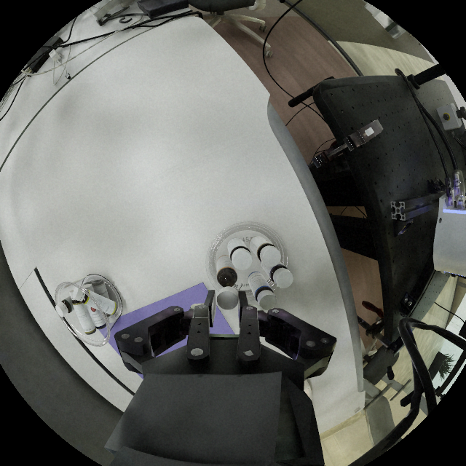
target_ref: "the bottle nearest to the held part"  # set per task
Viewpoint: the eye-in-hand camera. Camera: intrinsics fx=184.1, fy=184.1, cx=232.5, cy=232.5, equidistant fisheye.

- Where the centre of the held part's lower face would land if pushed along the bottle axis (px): [227, 289]
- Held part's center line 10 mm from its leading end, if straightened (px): [229, 299]
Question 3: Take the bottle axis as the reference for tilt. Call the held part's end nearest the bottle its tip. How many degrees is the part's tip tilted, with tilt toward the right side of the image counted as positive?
9°
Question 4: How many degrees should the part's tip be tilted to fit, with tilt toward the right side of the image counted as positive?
-9°
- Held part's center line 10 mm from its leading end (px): [227, 299]
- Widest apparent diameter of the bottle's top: 16 px
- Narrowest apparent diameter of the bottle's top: 15 px
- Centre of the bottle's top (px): [227, 280]
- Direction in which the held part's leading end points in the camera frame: [0.08, -0.08, 0.99]
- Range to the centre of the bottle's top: 20.6 cm
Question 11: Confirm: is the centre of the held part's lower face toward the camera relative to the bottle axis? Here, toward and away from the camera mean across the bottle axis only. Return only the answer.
No
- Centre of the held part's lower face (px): [228, 295]
